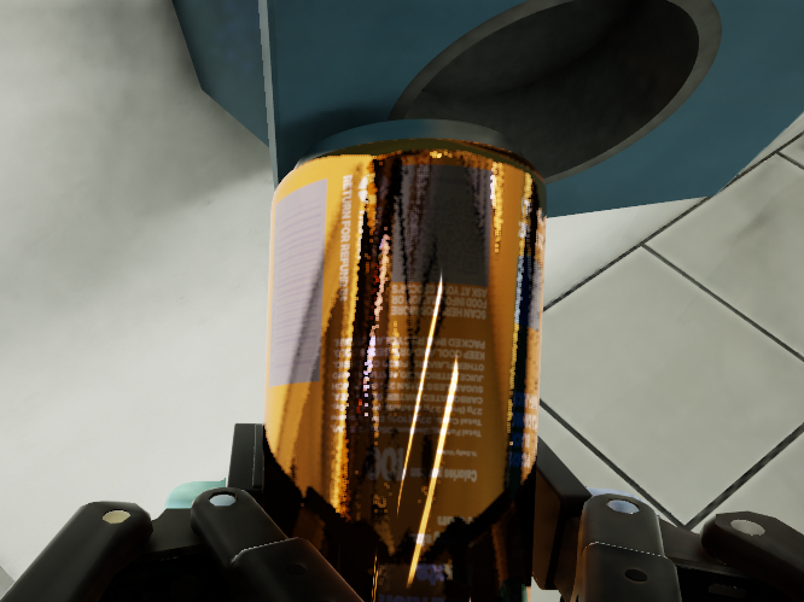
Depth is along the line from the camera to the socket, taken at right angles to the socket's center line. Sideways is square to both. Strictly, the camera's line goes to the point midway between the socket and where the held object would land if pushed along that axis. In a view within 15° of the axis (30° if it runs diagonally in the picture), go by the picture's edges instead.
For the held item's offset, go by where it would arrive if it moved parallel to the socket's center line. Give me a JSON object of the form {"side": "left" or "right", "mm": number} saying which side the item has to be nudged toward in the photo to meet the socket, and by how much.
{"side": "right", "mm": 28}
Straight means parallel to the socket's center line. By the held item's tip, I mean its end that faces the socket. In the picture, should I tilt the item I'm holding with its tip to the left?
Yes
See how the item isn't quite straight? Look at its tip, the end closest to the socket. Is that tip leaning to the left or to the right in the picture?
Right
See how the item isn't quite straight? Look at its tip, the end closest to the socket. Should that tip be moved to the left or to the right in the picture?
Left
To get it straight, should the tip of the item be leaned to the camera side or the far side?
Lean it 7° to the far side.
